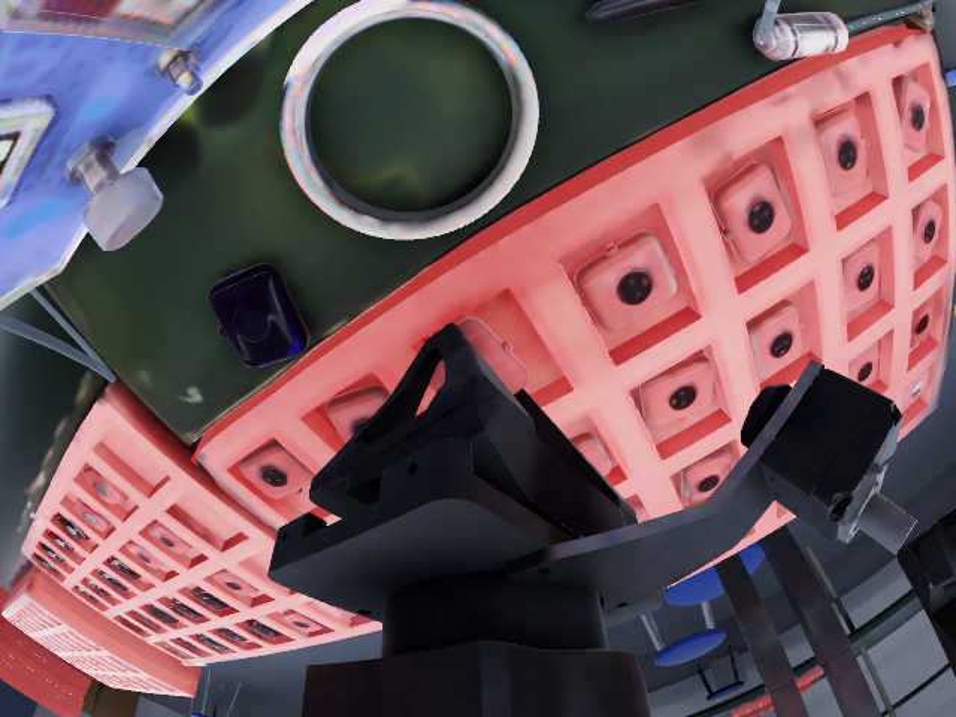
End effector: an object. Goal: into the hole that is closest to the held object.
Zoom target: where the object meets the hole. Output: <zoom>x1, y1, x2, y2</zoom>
<zoom>220, 90, 580, 450</zoom>
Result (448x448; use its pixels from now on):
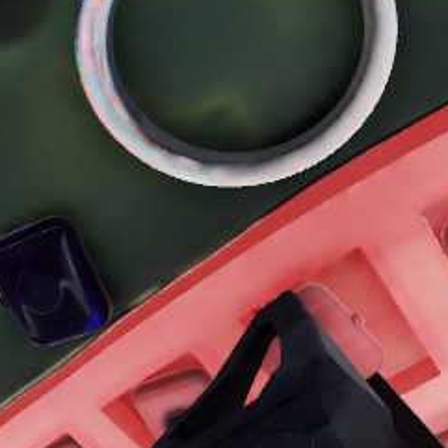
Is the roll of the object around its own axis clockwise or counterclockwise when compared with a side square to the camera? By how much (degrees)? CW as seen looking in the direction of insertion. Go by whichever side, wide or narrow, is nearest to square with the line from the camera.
Counterclockwise, 30 degrees
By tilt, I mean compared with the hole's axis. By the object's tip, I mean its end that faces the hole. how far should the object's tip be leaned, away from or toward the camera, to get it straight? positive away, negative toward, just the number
+3°
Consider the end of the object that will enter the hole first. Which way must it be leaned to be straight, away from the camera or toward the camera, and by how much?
Away from the camera, 3°
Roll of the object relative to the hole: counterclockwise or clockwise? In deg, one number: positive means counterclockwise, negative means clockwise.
7
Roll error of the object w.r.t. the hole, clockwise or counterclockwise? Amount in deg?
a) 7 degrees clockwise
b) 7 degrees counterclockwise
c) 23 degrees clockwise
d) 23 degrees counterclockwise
b
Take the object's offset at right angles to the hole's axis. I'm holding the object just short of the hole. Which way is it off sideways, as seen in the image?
Left.
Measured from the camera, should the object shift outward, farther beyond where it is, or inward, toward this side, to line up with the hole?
Outward
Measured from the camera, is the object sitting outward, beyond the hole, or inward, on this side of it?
Inward
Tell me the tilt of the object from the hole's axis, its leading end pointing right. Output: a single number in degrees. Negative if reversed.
-3
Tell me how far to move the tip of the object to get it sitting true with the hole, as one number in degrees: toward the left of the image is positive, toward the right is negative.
-3°
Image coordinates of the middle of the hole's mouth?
(345,348)
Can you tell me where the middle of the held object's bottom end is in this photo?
(313,343)
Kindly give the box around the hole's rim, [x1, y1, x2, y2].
[236, 244, 442, 431]
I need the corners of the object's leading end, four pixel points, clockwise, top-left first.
(233,336), (314,273), (387,350), (312,403)
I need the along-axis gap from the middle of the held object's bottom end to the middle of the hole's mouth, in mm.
4 mm
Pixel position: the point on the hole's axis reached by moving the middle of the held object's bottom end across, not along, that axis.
(346,354)
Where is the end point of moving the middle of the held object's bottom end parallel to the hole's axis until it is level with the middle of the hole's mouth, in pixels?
(312,337)
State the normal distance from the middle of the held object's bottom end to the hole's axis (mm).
12 mm
